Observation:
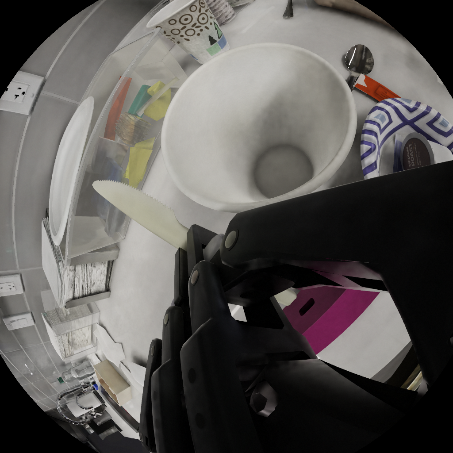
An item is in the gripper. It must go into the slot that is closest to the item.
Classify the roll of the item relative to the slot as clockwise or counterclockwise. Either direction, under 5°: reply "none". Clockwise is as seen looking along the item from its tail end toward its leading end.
none
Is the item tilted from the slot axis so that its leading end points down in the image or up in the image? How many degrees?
0°
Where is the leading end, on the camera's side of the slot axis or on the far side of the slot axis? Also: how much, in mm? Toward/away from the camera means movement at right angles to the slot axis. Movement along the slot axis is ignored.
4.1 mm to the camera's side
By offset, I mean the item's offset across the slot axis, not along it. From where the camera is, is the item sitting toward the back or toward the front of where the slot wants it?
front
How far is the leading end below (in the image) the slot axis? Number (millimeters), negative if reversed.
0.1
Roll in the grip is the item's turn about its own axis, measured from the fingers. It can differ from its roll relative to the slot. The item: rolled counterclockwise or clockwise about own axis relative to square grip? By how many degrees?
0°
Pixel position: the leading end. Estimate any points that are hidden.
(292, 300)
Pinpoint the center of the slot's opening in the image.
(306, 306)
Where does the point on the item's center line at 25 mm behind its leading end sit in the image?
(262, 284)
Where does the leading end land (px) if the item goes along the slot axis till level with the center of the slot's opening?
(310, 308)
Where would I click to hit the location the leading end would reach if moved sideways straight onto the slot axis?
(289, 298)
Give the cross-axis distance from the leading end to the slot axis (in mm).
4.1
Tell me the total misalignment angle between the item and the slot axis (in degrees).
1
